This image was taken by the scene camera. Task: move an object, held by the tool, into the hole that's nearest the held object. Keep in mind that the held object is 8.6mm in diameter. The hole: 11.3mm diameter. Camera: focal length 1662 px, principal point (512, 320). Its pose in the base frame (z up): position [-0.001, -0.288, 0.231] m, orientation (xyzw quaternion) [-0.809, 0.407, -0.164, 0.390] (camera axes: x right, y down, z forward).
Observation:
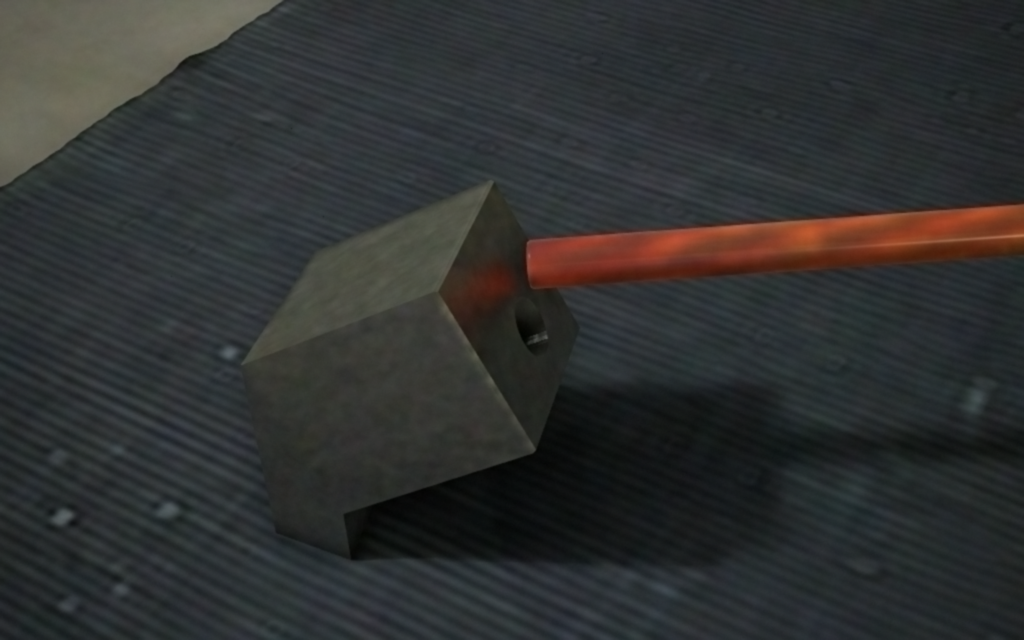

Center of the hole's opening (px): (531, 326)
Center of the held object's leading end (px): (529, 264)
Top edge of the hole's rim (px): (520, 296)
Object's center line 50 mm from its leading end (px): (817, 244)
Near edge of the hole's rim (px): (518, 332)
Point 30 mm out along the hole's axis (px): (682, 272)
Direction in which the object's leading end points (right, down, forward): [-0.99, 0.07, 0.13]
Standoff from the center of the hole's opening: 3.9 mm
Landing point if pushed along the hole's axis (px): (510, 271)
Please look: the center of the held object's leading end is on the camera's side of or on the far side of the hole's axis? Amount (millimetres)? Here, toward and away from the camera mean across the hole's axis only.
Camera's side, 0.1 mm
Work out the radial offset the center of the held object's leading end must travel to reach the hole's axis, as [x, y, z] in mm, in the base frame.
[-2.8, -6.3, -7.8]
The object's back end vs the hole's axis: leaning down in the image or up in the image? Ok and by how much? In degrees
Down, 16°
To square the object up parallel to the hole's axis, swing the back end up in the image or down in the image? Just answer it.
Up
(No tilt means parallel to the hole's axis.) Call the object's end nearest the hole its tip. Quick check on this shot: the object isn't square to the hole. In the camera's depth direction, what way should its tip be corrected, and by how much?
Away from the camera, 18°
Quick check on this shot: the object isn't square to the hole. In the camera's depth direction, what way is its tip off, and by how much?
Toward the camera, 18°
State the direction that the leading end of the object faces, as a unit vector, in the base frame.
[-0.57, 0.82, -0.08]
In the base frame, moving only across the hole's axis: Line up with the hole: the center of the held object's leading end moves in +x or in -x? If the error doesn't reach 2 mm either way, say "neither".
-x
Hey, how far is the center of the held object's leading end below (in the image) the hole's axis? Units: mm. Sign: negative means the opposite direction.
-10.4
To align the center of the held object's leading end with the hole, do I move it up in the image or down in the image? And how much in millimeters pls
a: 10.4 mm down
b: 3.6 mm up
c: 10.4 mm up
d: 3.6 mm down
a
